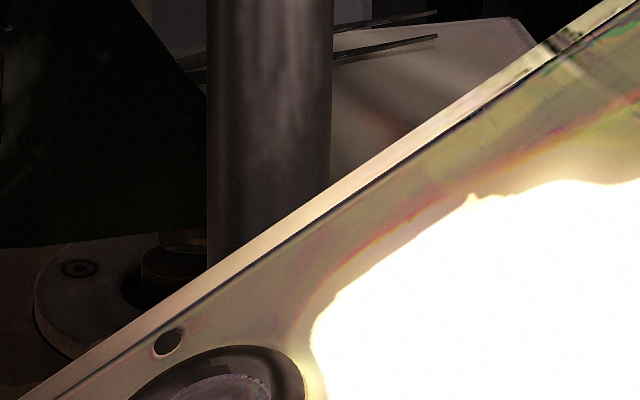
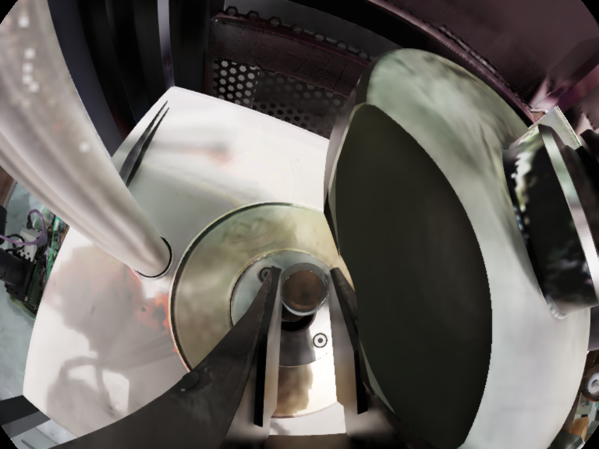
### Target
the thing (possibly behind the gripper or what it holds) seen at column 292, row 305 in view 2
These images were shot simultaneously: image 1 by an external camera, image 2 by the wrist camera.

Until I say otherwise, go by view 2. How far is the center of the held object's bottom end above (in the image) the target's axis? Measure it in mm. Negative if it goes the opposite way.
4.7
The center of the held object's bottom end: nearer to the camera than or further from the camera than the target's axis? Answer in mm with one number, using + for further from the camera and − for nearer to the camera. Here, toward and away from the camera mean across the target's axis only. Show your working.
View 2: leading end at (303, 293), target at (292, 305)
View 1: leading end at (210, 241), target at (178, 259)
Let g be the gap along the axis, d the offset away from view 2's camera, and s the offset downward in view 2
s ≈ -4.7 mm
In view 2 it looks 6.9 mm out along the axis: 0.25 g + 0.97 d + 0.07 s = 6.9
In view 1 it looks 4.2 mm out along the axis: 0.87 g - 0.35 d - 0.34 s = 4.2
Solving: g = 5.4 mm, d = 6.1 mm
Answer: 6.1
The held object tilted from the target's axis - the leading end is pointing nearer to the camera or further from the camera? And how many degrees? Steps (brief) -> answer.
Leading end at (303, 293)
10 mm back along its center line: (303, 289)
If it were straight, that would be at (309, 291)
The difference has a component of 4.4 px nearer to the camera
At about 1.92 px/mm, that's 4.4 / 1.92 = 2.3 mm
Its tail end leans asin(2.3 / 10) = 13° that way, so its leading end points further from the camera
Answer: Further, 13 deg
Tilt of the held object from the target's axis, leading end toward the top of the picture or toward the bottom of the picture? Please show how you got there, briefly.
Leading end at (303, 293)
10 mm back along its center line: (303, 289)
If it were straight, that would be at (309, 291)
The difference has a component of 3.1 px toward the top of the picture
At about 2.0 px/mm, that's 3.1 / 2.0 = 1.6 mm
Its tail end leans asin(1.6 / 10) = 9° that way, so its leading end points toward the bottom of the picture
Answer: Down
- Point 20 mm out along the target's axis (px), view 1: (178, 186)
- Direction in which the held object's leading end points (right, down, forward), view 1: [0.05, 0.98, 0.21]
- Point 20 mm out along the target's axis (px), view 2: (303, 302)
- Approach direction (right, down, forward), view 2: [-0.27, 0.36, 0.89]
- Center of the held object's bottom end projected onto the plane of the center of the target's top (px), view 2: (300, 294)
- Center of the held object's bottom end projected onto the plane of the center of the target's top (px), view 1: (210, 261)
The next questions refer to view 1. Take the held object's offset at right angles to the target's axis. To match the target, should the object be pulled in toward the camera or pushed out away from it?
Pushed out
